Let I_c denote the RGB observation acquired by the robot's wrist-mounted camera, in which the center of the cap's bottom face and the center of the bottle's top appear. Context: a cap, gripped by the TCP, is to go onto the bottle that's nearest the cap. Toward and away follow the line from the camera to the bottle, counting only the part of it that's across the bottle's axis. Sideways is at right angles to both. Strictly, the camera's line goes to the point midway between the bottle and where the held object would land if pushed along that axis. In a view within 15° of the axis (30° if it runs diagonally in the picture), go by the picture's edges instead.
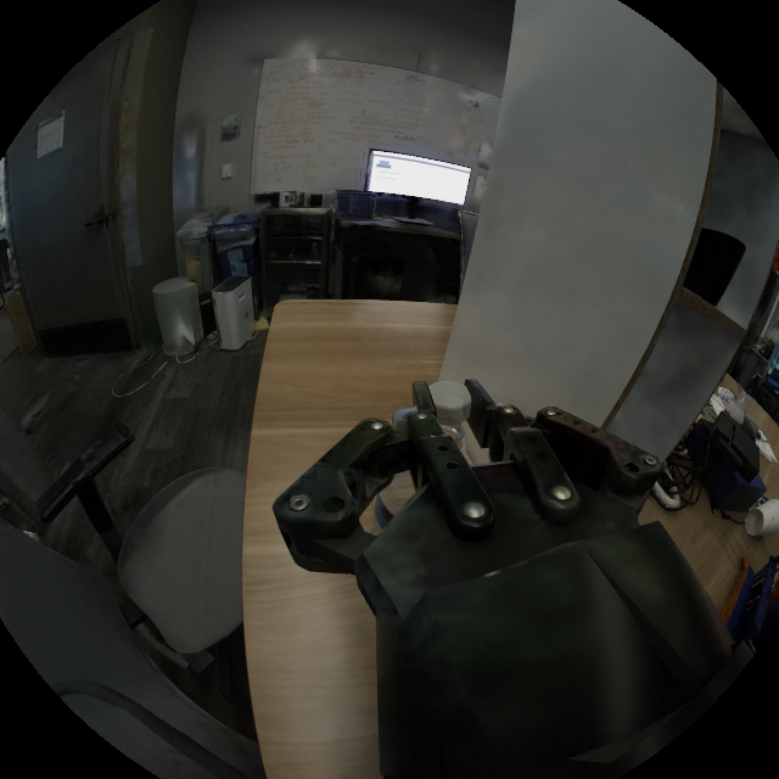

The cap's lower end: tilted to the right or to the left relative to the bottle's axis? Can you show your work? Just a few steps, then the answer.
Lower end at (447, 409)
10 mm back along its center line: (448, 394)
If it were straight, that would be at (451, 395)
The difference has a component of 3.4 px to the left
At about 1.9 px/mm, that's 3.4 / 1.9 = 1.8 mm
Its tail end leans asin(1.8 / 10) = 10° that way, so its lower end points to the right
=> Right
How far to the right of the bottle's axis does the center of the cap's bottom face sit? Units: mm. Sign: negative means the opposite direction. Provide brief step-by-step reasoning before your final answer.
Lower end at (447, 409), bottle at (448, 426)
Gap along the axis ≈ 12.1 mm
Pushed straight on, it lands at (441, 425)
Its miss has a component of 6.6 px to the left
Scale that way ≈ 1.75 px/mm
Offset = 6.6 / 1.75 = 3.8 mm
=> -3.8
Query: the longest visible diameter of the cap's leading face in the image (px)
46
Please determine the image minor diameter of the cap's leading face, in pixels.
29
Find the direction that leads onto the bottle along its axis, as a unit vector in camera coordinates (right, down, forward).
[-0.14, 0.79, 0.60]
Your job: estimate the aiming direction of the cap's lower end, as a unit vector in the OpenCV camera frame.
[0.04, 0.82, 0.57]
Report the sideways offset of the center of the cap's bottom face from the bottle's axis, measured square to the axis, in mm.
4.0
